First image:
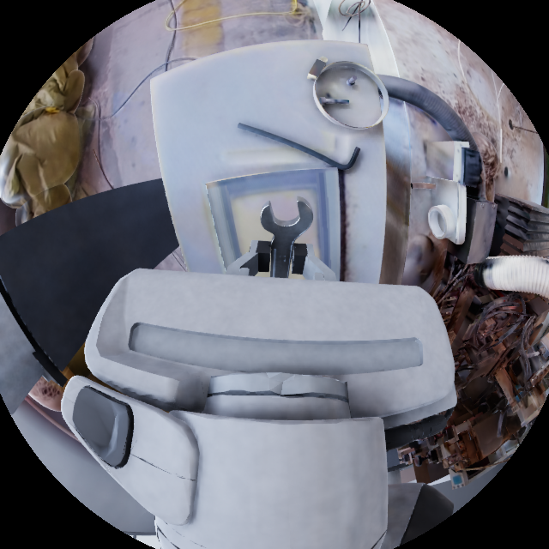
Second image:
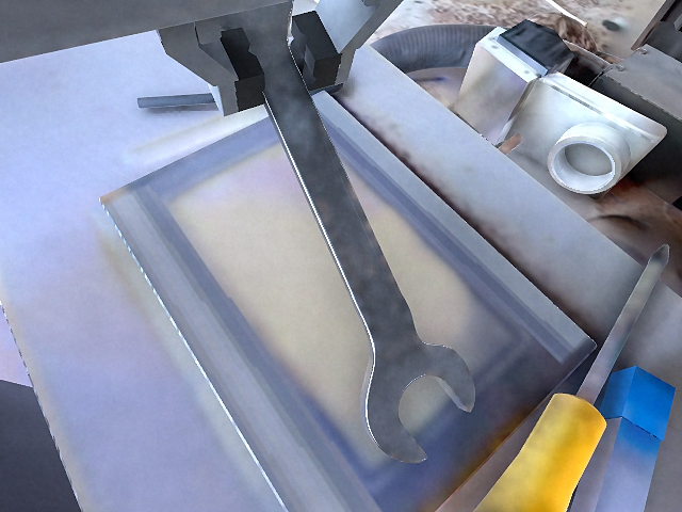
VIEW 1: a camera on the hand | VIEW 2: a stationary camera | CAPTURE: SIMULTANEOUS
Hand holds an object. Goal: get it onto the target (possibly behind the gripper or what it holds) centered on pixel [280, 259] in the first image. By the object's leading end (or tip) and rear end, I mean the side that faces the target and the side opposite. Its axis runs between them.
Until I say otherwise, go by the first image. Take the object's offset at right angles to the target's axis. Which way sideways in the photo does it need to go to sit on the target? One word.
right

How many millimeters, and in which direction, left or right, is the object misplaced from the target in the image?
2 mm, left

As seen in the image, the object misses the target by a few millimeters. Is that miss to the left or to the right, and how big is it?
To the left, 2 mm

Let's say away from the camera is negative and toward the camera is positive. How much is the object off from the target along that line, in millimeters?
+1 mm

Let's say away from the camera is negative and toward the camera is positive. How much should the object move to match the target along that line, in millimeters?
-1 mm

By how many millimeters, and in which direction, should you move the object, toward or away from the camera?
1 mm away from the camera

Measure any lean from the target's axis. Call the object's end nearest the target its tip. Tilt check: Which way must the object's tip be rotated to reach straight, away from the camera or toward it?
The tip must be rotated 21° away from the camera.

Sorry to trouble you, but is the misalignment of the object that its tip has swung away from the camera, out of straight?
No
